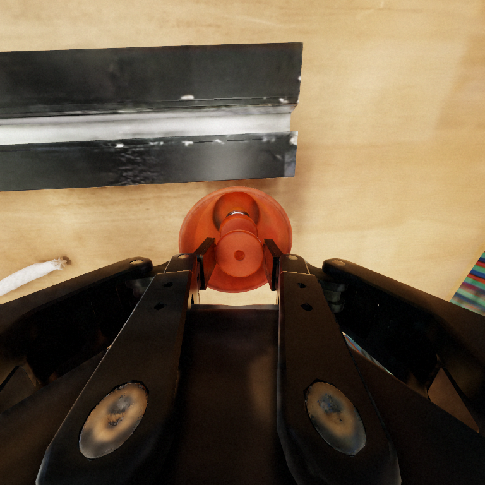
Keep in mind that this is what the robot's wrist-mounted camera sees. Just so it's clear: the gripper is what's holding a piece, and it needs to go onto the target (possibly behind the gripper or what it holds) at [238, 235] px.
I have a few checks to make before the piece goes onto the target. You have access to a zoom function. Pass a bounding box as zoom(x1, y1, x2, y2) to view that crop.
zoom(200, 180, 300, 280)
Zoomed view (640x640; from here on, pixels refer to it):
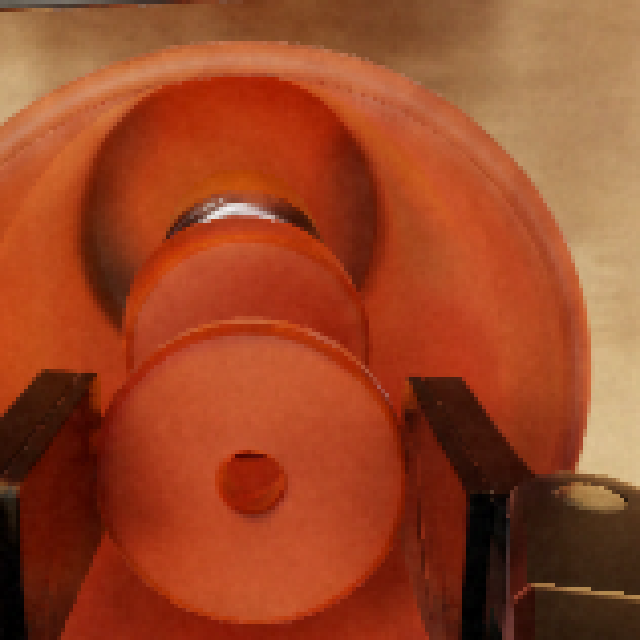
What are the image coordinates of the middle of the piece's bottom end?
[254, 461]
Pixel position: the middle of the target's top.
[248, 355]
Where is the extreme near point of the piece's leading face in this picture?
[245, 314]
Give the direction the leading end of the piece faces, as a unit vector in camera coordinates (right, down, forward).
[0.00, -0.28, 0.96]
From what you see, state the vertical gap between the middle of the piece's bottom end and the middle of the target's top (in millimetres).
27
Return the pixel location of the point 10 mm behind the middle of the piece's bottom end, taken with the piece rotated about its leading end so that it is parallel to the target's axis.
[257, 499]
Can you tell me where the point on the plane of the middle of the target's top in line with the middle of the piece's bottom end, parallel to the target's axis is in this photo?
[249, 381]
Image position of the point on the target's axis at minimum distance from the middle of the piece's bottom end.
[253, 430]
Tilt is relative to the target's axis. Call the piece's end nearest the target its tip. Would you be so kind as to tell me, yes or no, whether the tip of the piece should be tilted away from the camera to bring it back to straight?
No
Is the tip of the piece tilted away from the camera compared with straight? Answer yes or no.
yes
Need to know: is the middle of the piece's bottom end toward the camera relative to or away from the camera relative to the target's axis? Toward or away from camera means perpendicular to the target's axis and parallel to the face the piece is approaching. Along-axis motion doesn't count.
Away
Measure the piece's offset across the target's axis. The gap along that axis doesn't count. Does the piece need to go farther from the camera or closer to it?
Closer to the camera, by 4 mm.
